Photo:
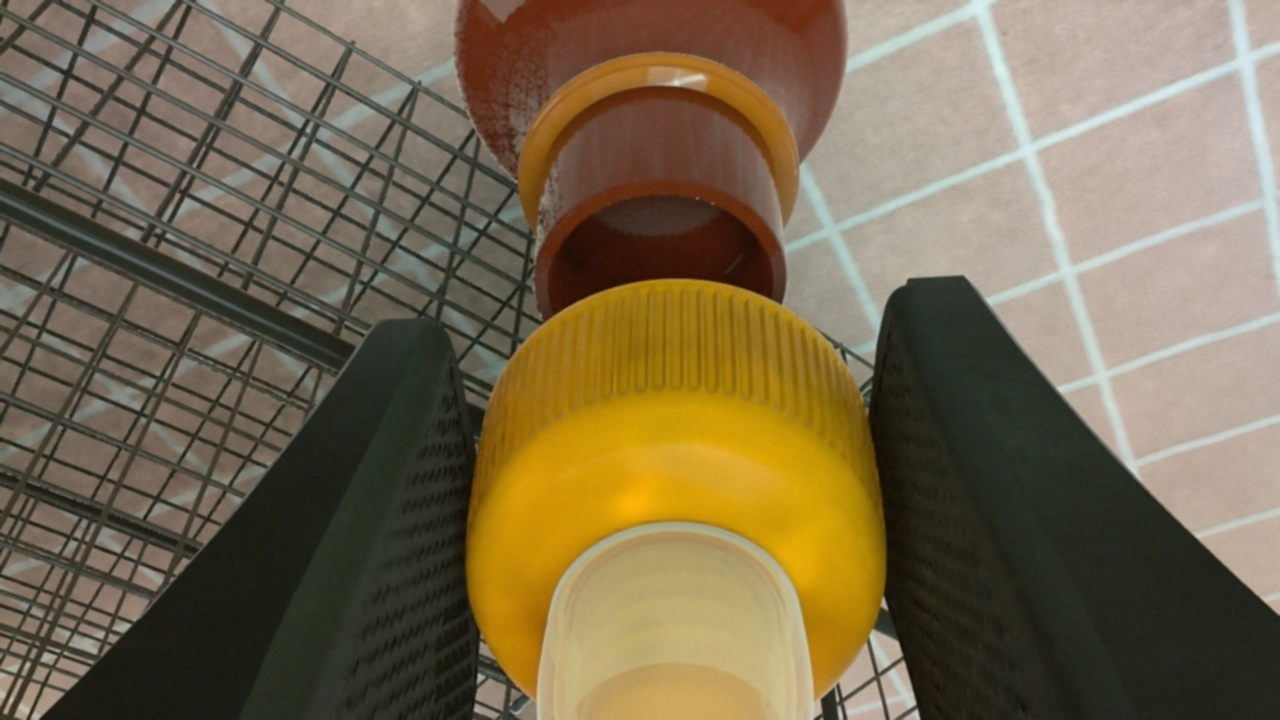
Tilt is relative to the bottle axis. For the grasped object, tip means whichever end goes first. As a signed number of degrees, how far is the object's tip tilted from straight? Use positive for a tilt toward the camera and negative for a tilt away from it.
-14.1°
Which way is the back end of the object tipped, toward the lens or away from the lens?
Toward the lens
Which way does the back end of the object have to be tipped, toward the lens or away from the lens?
Away from the lens
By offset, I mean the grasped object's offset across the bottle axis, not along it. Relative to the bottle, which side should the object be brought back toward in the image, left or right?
Left
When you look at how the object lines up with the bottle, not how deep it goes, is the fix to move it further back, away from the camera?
No
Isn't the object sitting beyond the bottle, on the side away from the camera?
Yes
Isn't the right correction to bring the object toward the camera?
Yes
